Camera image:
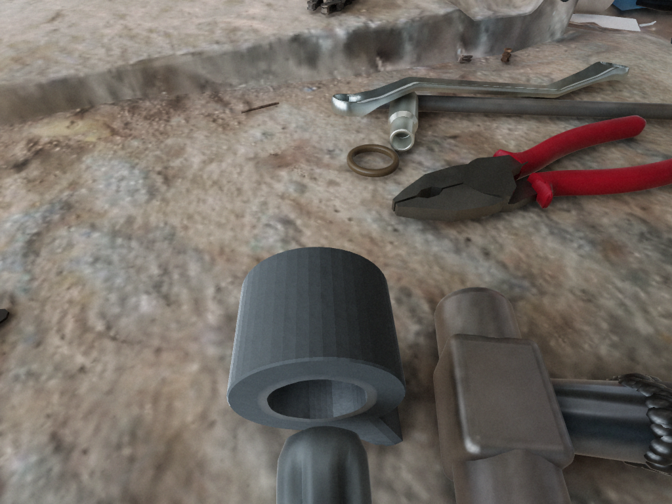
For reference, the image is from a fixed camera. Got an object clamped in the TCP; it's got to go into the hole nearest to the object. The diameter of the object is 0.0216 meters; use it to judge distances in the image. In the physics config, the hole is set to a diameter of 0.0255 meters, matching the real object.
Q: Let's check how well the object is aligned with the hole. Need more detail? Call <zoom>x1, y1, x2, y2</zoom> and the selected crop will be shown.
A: <zoom>270, 334, 440, 504</zoom>
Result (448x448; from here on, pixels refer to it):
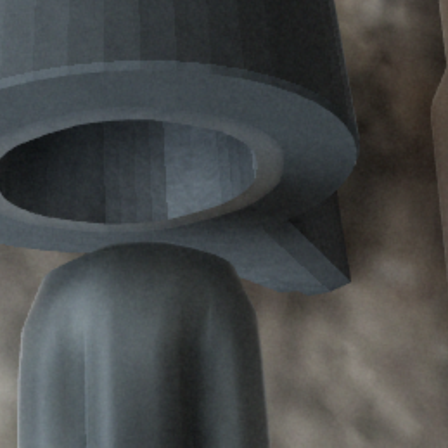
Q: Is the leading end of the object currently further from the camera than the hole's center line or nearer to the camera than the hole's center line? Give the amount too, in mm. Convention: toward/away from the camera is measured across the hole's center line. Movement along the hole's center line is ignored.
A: 3 mm further
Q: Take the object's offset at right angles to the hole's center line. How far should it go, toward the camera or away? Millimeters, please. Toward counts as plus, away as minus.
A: +3 mm
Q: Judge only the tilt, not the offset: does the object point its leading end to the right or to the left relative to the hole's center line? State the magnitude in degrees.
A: 1 degree left
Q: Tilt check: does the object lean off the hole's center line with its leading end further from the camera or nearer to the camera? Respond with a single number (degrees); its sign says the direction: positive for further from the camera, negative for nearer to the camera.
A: 1
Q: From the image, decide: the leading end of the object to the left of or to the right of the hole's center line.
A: Right
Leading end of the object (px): (137, 259)
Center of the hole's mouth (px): (126, 176)
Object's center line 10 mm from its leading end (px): (142, 380)
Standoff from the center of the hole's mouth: 7 mm
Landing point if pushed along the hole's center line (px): (135, 186)
